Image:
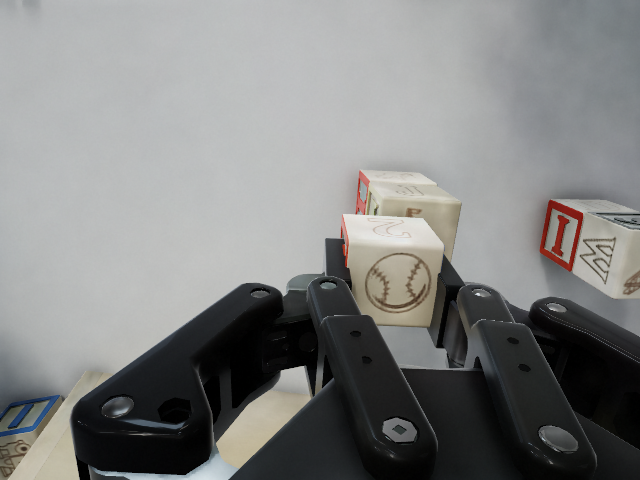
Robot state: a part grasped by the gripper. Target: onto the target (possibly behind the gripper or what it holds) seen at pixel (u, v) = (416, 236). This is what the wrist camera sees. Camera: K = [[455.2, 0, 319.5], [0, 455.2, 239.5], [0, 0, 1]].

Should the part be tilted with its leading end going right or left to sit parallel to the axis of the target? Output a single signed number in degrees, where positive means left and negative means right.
2.9
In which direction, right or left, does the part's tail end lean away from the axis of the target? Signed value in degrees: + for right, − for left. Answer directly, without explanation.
-2.9
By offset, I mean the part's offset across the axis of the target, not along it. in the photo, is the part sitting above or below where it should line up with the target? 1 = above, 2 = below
2
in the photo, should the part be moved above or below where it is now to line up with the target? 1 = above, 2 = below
1
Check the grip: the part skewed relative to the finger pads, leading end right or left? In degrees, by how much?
right, 0.2°
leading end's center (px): [378, 252]
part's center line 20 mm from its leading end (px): [386, 273]
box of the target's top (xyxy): [372, 196, 463, 275]
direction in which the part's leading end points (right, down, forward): [-0.02, -0.34, 0.94]
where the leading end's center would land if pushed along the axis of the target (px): [377, 250]
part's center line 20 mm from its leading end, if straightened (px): [389, 272]
